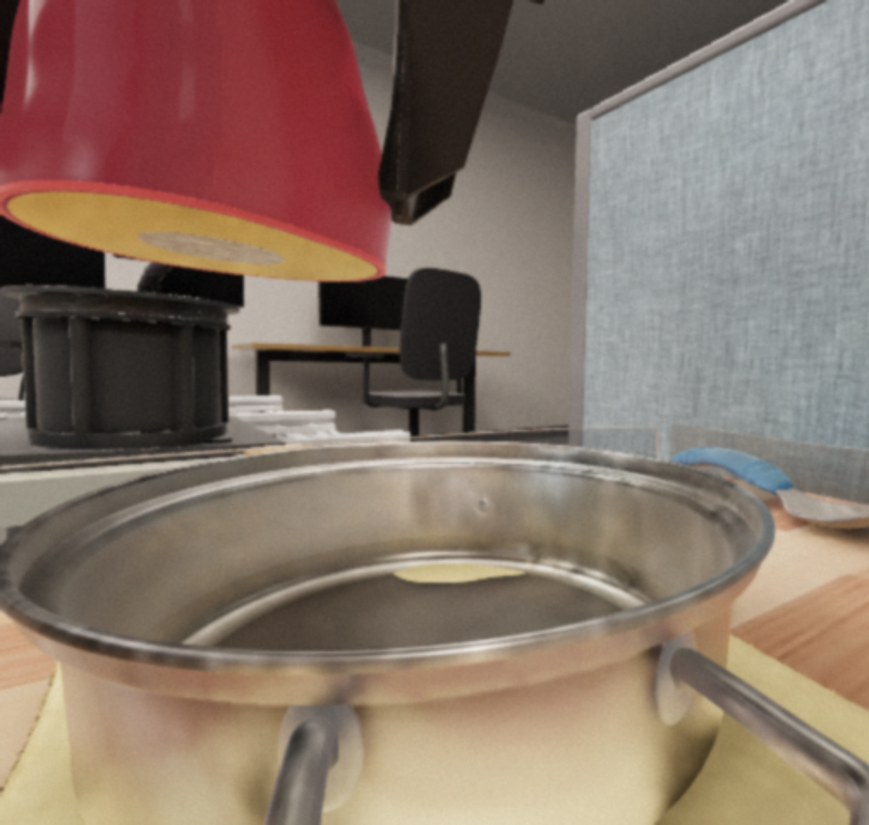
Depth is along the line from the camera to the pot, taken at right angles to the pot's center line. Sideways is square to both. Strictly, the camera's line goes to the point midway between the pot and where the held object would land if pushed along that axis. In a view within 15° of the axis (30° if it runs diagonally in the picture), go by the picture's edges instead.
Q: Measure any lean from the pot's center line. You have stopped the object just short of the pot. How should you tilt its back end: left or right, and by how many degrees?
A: Left, 3°

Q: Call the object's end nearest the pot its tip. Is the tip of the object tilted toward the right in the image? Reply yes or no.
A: no

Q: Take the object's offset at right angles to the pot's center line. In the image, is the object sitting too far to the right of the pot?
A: No

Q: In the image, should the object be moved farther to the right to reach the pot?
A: Yes

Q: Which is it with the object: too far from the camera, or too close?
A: Too close to the camera, 4.7 mm.

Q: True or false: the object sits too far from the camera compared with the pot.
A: False

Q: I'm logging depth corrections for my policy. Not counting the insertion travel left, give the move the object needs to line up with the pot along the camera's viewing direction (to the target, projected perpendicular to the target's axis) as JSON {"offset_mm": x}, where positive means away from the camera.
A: {"offset_mm": 4.7}
